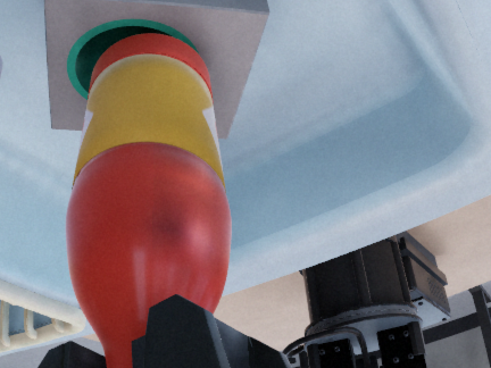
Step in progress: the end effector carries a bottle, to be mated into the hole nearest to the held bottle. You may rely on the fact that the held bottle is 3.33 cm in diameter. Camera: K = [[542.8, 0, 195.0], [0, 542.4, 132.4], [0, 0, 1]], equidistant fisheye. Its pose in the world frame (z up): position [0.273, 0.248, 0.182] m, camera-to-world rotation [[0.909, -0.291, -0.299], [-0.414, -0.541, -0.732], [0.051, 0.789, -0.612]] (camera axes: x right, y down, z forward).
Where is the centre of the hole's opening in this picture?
[134, 70]

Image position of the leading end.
[150, 84]

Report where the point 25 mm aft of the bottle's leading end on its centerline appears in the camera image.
[149, 138]

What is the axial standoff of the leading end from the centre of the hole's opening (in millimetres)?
5.5

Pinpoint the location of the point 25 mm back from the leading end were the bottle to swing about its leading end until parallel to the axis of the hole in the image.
[150, 157]

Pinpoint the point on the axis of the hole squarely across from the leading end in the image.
[133, 84]

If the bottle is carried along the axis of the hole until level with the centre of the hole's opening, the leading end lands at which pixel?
[150, 70]

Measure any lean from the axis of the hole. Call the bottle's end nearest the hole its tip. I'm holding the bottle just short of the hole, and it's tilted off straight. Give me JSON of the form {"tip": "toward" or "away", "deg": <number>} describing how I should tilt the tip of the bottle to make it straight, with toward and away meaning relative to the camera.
{"tip": "toward", "deg": 15}

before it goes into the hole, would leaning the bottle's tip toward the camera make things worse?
no

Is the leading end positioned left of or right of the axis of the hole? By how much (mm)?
4.7 mm right

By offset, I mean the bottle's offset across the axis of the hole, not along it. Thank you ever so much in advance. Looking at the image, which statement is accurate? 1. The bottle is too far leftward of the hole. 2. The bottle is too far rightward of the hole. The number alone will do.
2

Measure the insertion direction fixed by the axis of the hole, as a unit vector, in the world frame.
[0.00, 0.00, -1.00]

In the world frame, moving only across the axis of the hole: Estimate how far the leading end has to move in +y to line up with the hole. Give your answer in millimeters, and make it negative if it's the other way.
2.0

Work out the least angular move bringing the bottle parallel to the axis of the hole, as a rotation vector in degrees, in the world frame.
[14, -7, 0]

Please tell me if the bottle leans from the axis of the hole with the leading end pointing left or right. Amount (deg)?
1° right

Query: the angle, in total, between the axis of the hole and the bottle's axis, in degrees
16
